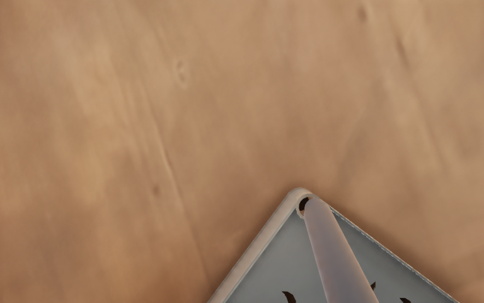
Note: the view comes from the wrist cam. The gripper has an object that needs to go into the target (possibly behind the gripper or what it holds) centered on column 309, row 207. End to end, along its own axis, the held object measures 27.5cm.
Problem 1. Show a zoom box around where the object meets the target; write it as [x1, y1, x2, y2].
[260, 150, 360, 250]
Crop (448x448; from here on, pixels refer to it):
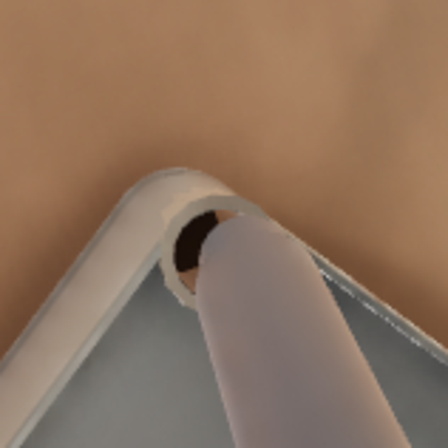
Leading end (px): (246, 261)
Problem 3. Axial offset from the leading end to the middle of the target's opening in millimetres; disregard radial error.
Hard to tell when looking along the axis: roughly 0 to 14 mm. A side view would help.
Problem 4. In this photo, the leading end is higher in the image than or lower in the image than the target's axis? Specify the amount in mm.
Lower, 0.4 mm
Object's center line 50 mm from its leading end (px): (283, 354)
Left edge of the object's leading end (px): (198, 261)
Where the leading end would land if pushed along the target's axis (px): (240, 258)
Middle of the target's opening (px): (221, 255)
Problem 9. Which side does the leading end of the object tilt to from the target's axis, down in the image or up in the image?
Up
